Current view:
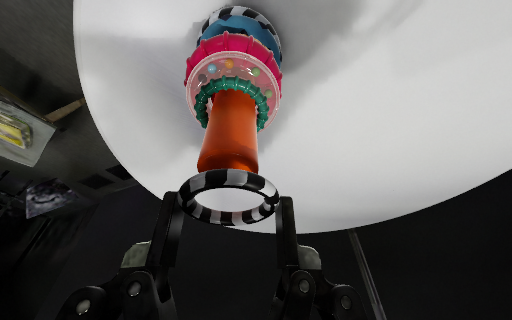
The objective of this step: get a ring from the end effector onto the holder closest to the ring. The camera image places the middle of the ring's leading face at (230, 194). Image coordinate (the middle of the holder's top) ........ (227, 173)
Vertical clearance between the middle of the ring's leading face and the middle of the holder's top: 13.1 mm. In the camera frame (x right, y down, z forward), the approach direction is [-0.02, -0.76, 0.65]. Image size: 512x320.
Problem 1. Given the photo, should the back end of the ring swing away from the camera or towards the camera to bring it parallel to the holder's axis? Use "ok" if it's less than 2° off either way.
ok
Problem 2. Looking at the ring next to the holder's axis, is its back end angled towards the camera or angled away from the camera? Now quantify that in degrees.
0°
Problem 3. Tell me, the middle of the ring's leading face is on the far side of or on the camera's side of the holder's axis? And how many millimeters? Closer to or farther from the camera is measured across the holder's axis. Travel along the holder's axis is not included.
far side, 4 mm
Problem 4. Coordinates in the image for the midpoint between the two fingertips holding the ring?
(230, 191)
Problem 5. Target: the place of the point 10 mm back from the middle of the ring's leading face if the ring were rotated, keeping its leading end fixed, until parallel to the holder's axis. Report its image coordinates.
(229, 209)
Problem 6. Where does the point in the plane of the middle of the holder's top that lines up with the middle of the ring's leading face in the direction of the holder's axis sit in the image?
(232, 177)
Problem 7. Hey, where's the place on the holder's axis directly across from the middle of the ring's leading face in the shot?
(226, 190)
